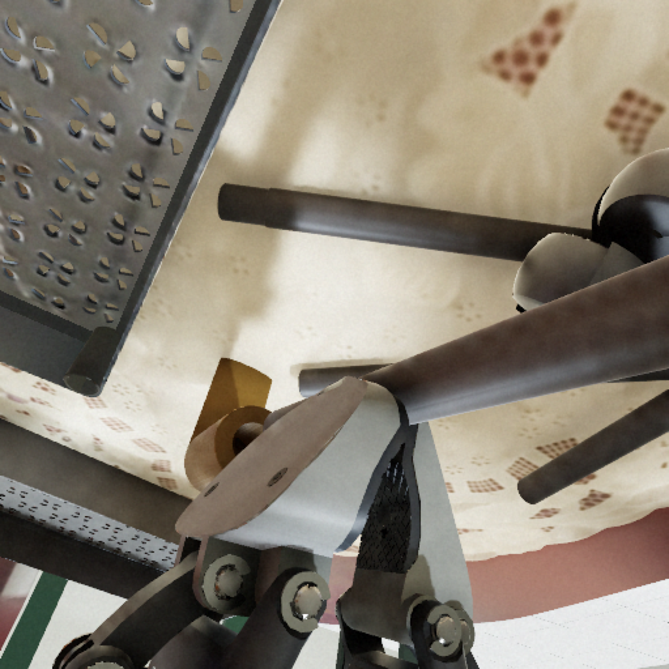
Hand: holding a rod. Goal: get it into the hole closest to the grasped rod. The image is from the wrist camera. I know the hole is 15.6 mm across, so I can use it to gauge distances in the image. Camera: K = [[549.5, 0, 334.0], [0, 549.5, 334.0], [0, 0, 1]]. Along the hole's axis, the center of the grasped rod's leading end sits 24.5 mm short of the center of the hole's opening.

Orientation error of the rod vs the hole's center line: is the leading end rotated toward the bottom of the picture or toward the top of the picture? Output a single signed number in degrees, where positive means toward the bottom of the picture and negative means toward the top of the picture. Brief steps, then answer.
Leading end at x=282, y=430
50 mm back along its center line: x=361, y=406
If it were straight, that would be at x=356, y=394
The difference has a component of 13.0 px toward the bottom of the picture
At about 4.07 px/mm, that's 13.0 / 4.07 = 3.2 mm
Its tail end leans asin(3.2 / 50) = 4° that way, so its leading end points toward the top of the picture
So: -4
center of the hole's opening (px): x=253, y=444
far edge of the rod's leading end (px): x=299, y=422
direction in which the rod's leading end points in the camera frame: [-0.47, 0.27, 0.84]
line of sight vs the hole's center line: 20 degrees
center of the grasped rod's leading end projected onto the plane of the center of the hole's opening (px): x=257, y=442
